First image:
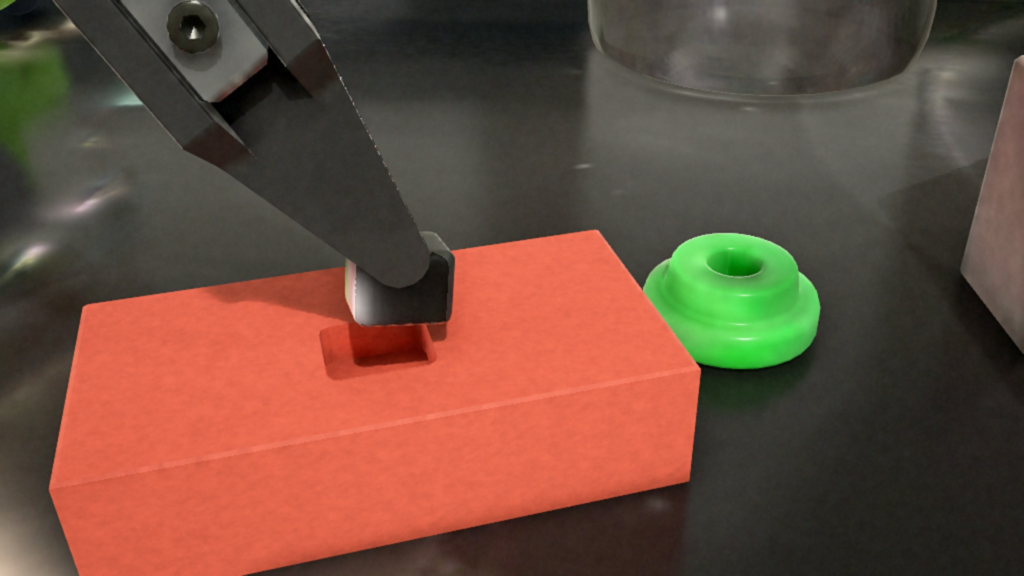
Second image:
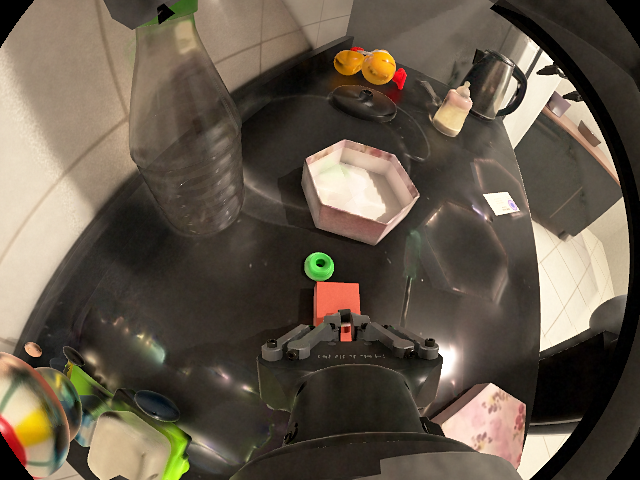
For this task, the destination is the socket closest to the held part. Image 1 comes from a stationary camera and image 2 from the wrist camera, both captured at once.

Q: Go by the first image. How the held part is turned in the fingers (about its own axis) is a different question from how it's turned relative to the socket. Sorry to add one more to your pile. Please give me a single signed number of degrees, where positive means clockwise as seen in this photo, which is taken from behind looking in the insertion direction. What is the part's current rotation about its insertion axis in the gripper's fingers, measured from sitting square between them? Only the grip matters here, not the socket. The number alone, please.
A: -5
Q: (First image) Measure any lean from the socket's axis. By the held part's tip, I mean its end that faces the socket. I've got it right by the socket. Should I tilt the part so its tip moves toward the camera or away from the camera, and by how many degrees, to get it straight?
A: Tip away from the camera, 12°
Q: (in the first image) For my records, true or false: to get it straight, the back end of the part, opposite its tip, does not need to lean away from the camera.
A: True
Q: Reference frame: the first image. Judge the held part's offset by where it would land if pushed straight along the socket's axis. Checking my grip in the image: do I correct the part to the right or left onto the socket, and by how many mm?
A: Left, 3.4 mm
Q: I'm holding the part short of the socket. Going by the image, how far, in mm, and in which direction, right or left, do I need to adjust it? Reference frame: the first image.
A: 3.4 mm, left
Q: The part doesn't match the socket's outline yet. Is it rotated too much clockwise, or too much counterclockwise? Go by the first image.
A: It's rotated too much counterclockwise.
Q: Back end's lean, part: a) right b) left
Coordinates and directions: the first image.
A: a
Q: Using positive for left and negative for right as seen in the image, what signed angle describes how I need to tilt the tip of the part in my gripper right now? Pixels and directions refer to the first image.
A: -7°
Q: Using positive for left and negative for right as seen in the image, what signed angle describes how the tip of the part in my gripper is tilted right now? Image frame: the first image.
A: 7°
